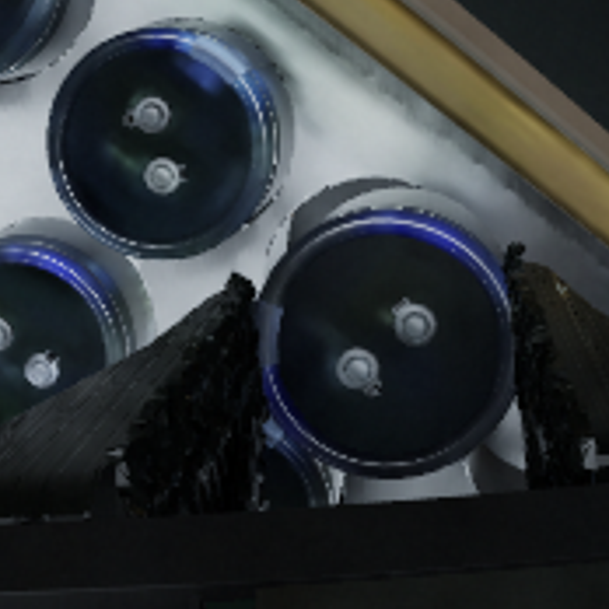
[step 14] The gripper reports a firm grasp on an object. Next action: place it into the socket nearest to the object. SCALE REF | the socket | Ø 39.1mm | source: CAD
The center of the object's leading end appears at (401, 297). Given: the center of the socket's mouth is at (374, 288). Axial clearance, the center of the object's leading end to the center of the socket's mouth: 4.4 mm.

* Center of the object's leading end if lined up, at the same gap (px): (372, 294)
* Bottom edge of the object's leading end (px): (402, 405)
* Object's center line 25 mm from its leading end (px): (394, 319)
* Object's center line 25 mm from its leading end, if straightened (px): (395, 335)
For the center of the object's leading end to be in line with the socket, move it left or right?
Left
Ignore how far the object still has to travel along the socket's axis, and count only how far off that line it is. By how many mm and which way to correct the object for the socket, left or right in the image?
5 mm left
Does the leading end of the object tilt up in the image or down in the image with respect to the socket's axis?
Down
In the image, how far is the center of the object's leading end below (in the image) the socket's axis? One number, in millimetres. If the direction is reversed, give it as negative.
0
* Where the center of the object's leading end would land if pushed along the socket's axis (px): (402, 291)
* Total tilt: 5.8 deg
